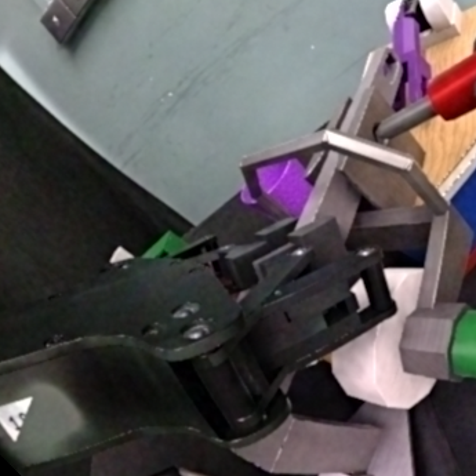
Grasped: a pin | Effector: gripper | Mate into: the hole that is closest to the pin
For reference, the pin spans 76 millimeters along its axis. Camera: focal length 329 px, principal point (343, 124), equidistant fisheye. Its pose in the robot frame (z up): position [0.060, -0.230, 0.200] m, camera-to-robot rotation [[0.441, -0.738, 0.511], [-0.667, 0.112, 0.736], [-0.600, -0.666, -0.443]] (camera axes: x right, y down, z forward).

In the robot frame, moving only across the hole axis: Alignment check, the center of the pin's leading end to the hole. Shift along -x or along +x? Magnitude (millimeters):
+x, 5.1 mm

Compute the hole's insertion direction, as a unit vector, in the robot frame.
[-0.18, 0.98, 0.01]

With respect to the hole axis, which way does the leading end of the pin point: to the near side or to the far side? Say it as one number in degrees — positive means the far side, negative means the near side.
7

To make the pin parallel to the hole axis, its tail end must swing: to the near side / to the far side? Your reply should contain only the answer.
Far side

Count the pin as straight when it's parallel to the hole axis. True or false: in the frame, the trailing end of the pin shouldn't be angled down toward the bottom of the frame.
False

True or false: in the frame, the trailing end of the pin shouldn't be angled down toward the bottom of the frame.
False

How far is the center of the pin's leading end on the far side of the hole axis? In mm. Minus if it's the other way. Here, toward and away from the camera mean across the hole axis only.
-6.7

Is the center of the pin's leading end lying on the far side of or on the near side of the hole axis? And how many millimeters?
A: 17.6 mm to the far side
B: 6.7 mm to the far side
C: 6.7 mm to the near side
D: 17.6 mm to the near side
C

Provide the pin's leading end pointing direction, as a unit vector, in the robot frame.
[-0.19, 0.96, -0.21]

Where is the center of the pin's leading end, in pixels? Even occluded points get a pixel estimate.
(379, 134)

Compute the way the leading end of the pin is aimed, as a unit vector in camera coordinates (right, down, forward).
[-0.60, 0.39, 0.70]

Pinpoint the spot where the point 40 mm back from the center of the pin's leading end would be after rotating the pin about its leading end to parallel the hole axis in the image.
(467, 109)

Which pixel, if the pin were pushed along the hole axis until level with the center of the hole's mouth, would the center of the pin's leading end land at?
(371, 136)

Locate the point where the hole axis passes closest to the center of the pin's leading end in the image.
(387, 132)
